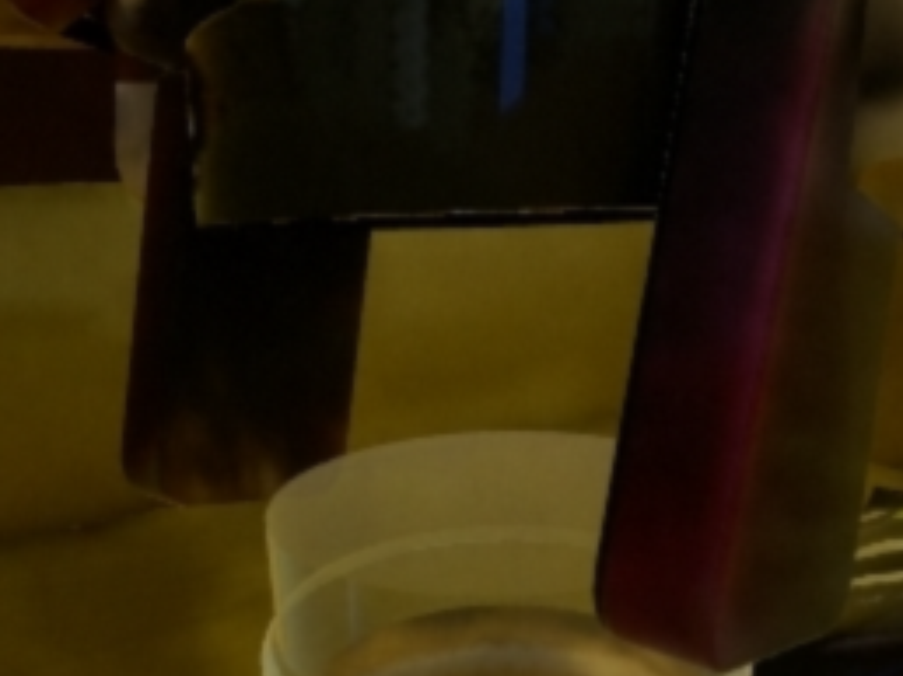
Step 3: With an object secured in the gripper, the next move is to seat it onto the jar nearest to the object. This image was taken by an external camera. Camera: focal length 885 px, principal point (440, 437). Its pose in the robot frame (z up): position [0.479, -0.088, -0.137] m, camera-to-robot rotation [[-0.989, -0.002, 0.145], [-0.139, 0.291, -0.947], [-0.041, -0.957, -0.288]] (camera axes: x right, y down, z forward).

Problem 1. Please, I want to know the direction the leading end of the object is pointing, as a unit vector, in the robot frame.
[0.00, 0.08, -1.00]
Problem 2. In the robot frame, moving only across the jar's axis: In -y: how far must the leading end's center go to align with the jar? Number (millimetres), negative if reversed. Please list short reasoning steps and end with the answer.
Move right ≈ -0.1 mm, along [-1.00, -0.09, 0.00]
Move away from the camera ≈ 0.4 mm, along [0.09, -1.00, 0.00]
y: -0.1 × -0.09 + 0.4 × -1.0 = -0.4 mm
So: 0.4
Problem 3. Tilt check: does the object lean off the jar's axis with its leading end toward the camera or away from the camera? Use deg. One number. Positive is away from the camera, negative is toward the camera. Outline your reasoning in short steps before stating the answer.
If it were straight, the object would be seen about 87° from end-on
It's seen about 91° from end-on
Its upper end leans 91 - 87 = 4° away from the camera, so its leading end points toward the camera
So: -4
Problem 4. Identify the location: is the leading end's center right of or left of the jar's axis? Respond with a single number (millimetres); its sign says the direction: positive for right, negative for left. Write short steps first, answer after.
Leading end at (493, 222), jar at (497, 490)
Gap along the axis ≈ 22.3 mm
Pushed straight on, it lands at (499, 492)
Its miss has a component of 1.4 px right
Scale that way ≈ 11.78 px/mm
Offset = 1.4 / 11.78 = 0.1 mm
So: 0.1
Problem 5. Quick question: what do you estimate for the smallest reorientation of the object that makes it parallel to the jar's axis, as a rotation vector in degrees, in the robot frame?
[-5, 0, 0]
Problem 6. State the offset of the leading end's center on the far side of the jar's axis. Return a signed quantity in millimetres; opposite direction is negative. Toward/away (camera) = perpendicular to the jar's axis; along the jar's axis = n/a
-0.4
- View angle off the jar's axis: 70 deg
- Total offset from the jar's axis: 0.4 mm
